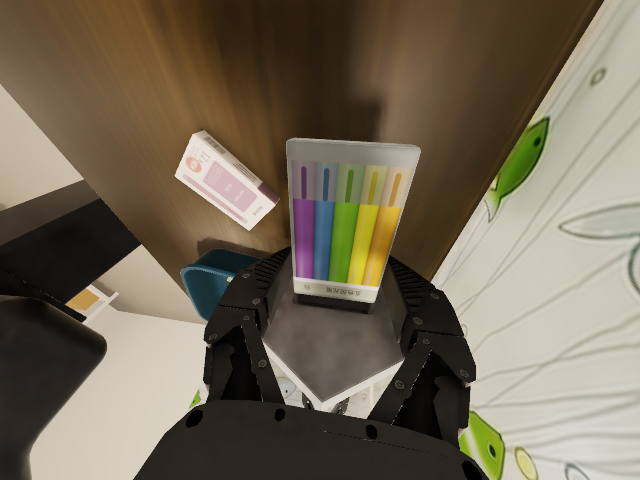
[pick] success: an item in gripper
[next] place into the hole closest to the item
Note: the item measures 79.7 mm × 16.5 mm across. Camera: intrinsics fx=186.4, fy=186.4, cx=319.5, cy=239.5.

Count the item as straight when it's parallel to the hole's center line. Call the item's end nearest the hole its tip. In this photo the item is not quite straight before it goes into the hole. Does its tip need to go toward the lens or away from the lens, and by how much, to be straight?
Away from the lens, 8°

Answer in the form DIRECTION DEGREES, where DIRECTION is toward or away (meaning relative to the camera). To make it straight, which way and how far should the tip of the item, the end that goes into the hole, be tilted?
away 8
